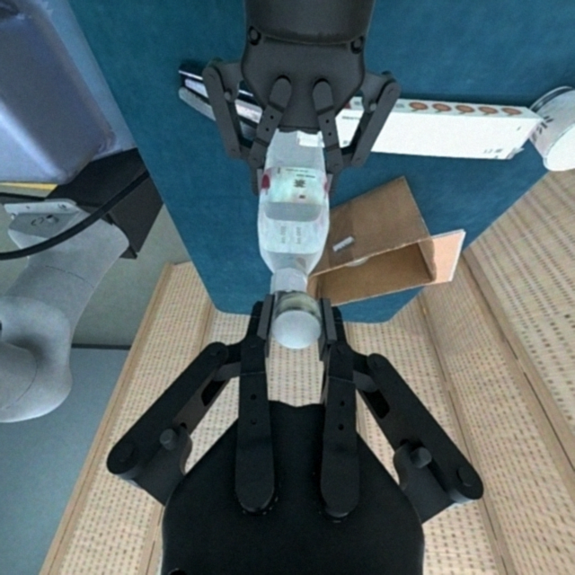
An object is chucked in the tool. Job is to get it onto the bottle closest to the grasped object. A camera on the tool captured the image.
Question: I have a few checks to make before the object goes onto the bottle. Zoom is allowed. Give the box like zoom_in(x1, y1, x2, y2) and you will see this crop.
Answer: zoom_in(240, 260, 340, 360)
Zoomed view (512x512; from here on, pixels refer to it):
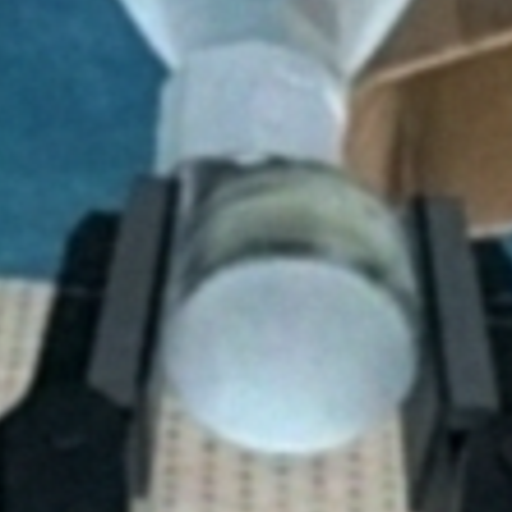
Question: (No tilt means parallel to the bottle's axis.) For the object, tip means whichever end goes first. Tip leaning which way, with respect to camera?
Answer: Away from the camera.
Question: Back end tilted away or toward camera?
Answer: toward
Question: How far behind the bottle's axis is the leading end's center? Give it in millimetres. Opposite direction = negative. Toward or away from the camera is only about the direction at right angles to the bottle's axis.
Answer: 0.0
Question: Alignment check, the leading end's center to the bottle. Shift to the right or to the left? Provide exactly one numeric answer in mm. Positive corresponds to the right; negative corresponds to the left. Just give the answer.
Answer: -5.9
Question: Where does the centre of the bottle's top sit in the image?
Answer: [248, 197]
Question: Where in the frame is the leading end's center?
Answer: [289, 263]
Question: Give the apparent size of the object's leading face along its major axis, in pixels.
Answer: 240
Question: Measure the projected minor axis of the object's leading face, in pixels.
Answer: 205
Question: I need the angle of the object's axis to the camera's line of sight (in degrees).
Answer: 30.7
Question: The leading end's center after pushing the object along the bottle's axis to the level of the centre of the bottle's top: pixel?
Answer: [290, 198]
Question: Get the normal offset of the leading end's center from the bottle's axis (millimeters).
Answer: 5.9
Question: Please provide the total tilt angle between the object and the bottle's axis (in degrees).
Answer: 33.2
